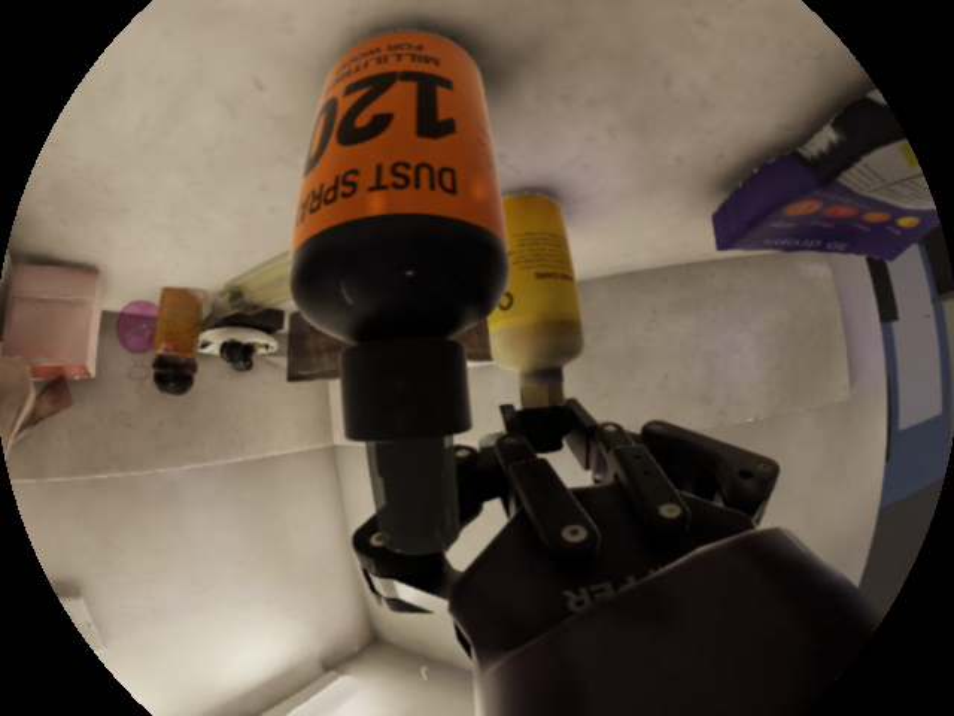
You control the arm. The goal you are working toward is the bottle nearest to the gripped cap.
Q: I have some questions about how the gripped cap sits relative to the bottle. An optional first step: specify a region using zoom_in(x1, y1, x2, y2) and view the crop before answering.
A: zoom_in(470, 350, 620, 500)
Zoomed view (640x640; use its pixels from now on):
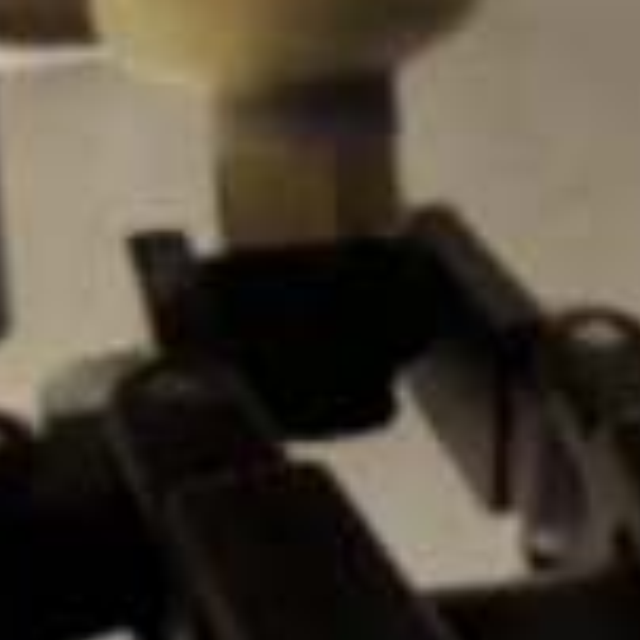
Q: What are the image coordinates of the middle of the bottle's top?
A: [315, 237]
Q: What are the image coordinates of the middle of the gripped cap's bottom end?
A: [301, 247]
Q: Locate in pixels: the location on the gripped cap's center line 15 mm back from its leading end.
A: [313, 379]
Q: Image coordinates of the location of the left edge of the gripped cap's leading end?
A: [182, 259]
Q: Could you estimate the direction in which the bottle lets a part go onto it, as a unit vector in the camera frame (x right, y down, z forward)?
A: [-0.10, -0.99, 0.10]
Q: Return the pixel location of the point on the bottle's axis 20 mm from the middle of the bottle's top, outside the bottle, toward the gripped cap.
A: [330, 410]
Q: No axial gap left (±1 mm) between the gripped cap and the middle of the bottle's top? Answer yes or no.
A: yes
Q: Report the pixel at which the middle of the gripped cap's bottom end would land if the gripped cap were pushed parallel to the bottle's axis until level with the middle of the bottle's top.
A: [301, 240]
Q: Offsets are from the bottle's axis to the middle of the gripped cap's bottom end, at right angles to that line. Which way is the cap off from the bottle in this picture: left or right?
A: left
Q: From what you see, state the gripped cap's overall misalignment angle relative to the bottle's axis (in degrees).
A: 1
